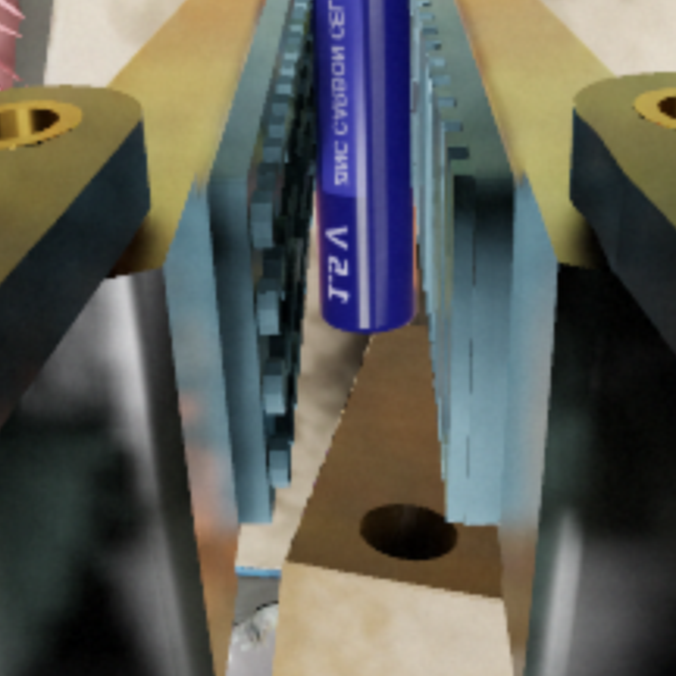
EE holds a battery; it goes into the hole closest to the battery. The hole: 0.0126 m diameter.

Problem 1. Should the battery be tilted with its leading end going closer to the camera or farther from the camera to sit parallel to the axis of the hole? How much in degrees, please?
1 degree closer
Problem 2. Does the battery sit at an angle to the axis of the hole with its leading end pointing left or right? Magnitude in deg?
7 degrees right
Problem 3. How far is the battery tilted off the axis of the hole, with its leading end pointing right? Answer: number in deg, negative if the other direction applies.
7
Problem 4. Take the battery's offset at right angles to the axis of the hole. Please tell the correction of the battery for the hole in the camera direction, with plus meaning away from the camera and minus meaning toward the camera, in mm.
+9 mm
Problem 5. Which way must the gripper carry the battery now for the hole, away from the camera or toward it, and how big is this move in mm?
Away from the camera, 9 mm.
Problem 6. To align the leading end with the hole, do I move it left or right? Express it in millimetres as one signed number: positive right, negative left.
8
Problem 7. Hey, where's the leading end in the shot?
(368, 316)
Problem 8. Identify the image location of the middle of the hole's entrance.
(408, 531)
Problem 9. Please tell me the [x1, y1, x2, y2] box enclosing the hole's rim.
[359, 504, 458, 560]
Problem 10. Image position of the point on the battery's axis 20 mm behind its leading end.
(364, 133)
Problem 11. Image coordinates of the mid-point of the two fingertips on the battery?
(361, 68)
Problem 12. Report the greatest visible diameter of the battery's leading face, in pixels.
96
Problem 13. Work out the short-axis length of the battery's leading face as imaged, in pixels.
39
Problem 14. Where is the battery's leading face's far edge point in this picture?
(372, 297)
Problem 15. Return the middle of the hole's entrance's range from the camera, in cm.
14.6 cm
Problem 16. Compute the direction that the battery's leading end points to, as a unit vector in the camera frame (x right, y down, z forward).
[0.04, 0.92, 0.40]
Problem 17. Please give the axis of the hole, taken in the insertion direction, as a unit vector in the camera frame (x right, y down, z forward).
[-0.09, 0.91, 0.40]
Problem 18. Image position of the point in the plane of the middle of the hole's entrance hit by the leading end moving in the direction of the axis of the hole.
(339, 562)
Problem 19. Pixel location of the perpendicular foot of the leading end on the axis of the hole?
(443, 295)
